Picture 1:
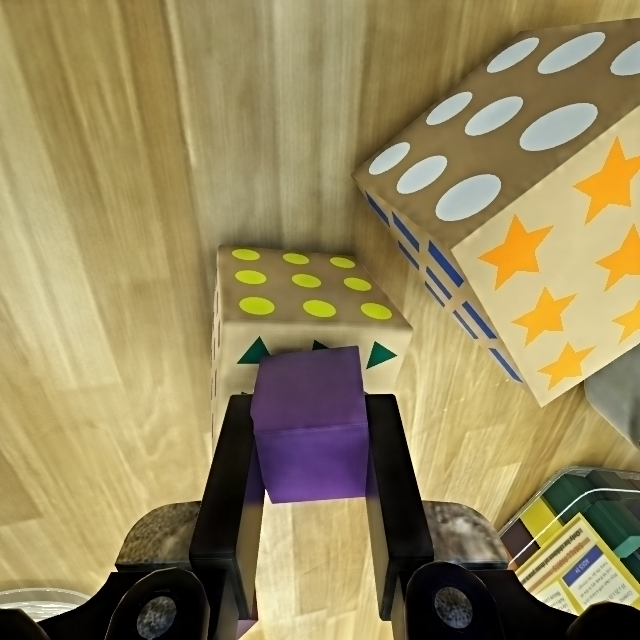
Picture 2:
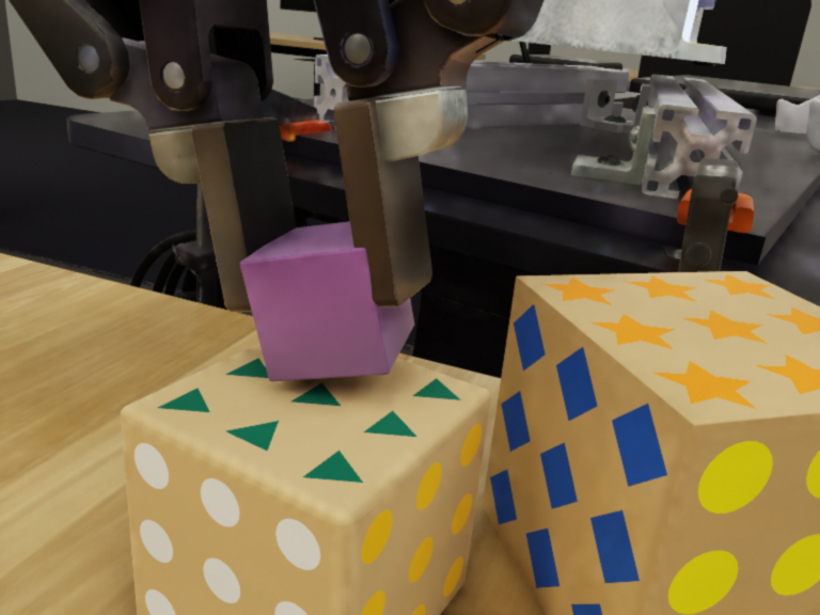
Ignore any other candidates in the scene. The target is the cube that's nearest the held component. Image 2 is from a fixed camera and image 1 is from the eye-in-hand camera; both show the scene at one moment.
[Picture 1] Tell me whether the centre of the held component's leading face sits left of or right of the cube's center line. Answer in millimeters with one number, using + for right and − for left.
+3.2
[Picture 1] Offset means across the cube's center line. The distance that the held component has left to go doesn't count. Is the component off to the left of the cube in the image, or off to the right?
It's off to the right.
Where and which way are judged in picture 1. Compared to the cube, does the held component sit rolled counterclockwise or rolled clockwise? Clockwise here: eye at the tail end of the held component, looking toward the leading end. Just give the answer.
counterclockwise
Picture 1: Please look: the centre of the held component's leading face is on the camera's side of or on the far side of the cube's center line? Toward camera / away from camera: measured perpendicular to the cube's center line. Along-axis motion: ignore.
camera's side
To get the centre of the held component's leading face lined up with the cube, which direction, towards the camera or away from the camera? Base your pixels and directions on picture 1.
away
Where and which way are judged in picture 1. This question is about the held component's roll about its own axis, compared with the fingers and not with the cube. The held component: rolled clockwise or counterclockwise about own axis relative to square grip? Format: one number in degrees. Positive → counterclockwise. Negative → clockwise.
+7.8
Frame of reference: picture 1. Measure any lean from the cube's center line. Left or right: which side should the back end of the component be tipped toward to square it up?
Right
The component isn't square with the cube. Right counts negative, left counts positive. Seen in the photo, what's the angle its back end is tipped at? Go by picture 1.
14.4°
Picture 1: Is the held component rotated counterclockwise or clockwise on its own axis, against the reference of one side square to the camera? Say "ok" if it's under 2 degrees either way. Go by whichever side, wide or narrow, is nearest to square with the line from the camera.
counterclockwise
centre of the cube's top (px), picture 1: (310, 402)
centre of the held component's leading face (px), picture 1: (316, 386)
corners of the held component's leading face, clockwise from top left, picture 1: (260, 355), (358, 344), (366, 414), (280, 422)
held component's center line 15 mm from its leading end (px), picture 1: (315, 430)
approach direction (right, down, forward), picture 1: [-0.24, -0.53, 0.82]
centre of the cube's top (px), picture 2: (317, 396)
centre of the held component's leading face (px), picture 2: (346, 352)
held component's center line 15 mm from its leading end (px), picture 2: (332, 285)
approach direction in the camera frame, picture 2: [-0.08, 0.92, 0.38]
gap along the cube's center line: 5.3 mm
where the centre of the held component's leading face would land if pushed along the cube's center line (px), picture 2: (345, 374)
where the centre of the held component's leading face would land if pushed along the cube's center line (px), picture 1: (312, 373)
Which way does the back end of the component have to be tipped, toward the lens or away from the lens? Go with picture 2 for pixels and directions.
Toward the lens
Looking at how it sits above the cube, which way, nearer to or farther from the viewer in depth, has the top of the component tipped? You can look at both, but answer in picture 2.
Away from the viewer
